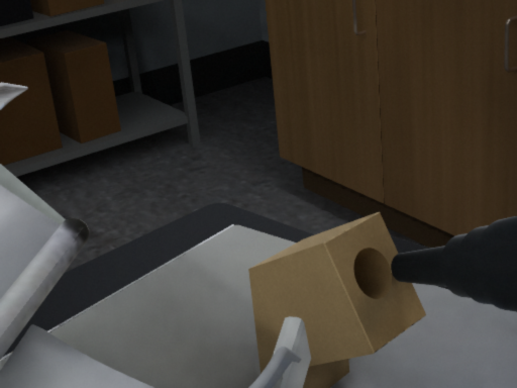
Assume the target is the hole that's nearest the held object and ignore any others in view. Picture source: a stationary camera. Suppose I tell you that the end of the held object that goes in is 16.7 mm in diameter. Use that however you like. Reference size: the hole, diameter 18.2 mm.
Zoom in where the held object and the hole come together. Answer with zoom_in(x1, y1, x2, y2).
zoom_in(267, 138, 517, 388)
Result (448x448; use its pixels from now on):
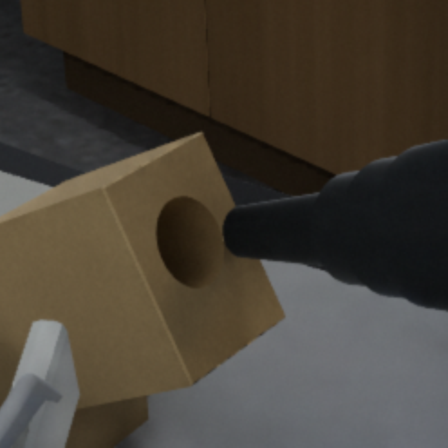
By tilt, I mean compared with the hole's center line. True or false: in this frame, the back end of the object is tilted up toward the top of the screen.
False
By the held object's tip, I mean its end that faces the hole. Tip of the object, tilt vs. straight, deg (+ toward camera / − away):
-8°
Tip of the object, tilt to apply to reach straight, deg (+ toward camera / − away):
8°
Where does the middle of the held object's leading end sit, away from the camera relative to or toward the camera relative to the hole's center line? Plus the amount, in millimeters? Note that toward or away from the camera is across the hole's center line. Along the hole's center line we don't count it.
away, 7.5 mm
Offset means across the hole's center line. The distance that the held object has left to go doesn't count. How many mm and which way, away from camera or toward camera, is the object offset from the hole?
7.5 mm away from the camera.
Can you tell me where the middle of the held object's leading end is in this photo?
[242, 231]
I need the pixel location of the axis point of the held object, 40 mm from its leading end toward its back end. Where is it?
[394, 227]
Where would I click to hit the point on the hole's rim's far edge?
[221, 233]
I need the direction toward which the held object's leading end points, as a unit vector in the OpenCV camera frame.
[-0.53, 0.09, 0.84]
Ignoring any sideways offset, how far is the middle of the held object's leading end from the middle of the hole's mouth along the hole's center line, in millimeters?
6.9 mm
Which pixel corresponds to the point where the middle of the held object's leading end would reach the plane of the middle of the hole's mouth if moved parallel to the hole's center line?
[217, 239]
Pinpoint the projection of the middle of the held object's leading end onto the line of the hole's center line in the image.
[215, 234]
